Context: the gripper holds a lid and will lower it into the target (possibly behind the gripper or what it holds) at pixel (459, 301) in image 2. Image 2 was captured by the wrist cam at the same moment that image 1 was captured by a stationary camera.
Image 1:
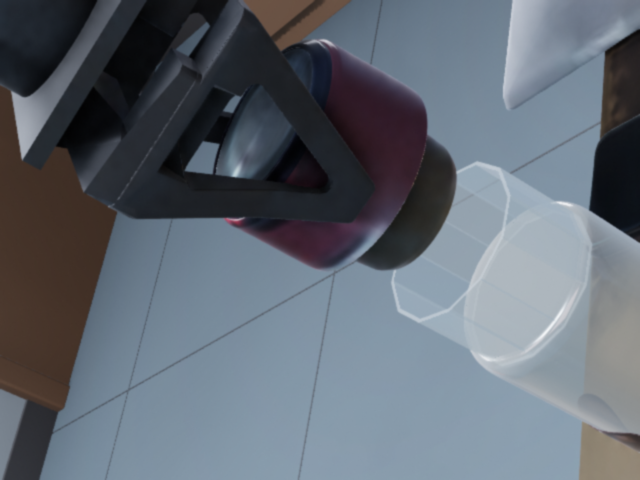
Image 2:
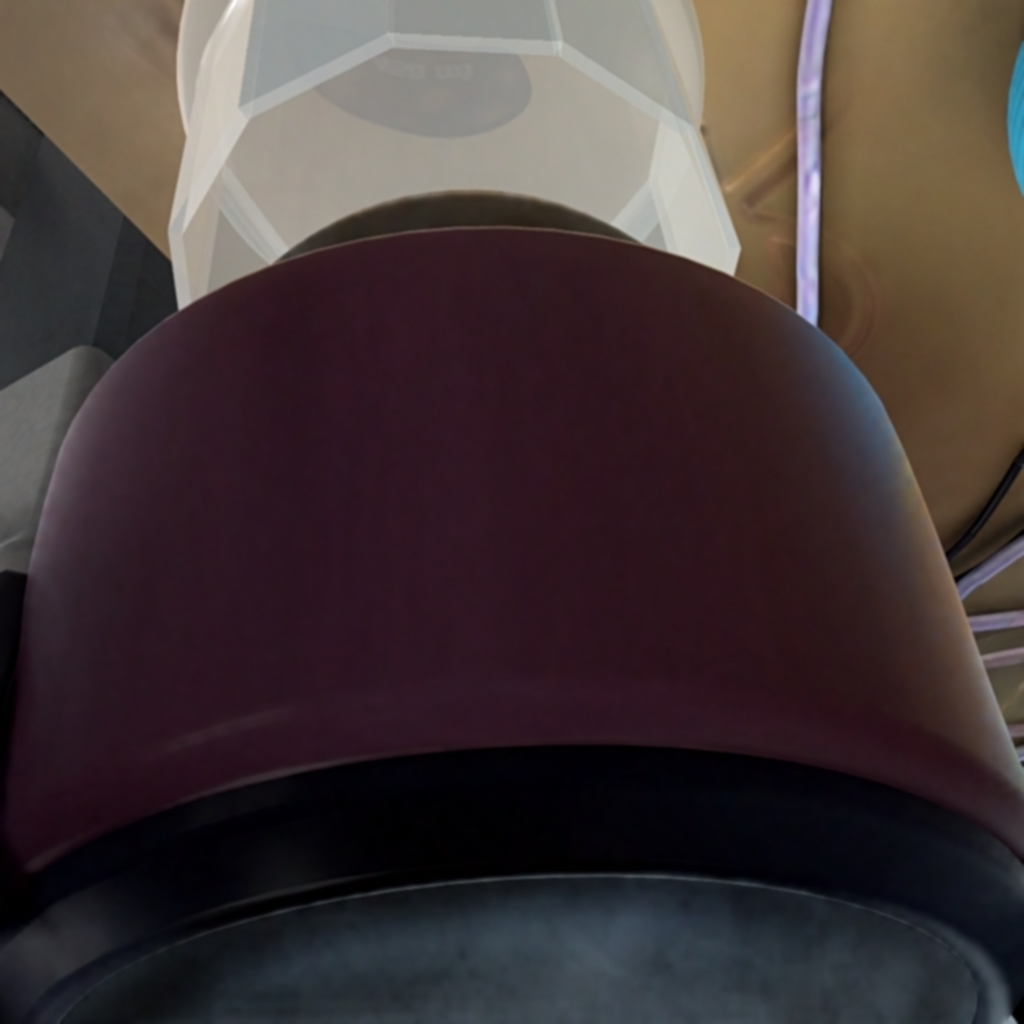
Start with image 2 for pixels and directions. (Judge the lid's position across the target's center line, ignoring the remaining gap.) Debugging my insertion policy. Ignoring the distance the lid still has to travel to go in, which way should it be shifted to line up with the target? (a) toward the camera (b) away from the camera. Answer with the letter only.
b
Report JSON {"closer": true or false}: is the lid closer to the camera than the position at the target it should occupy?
{"closer": true}
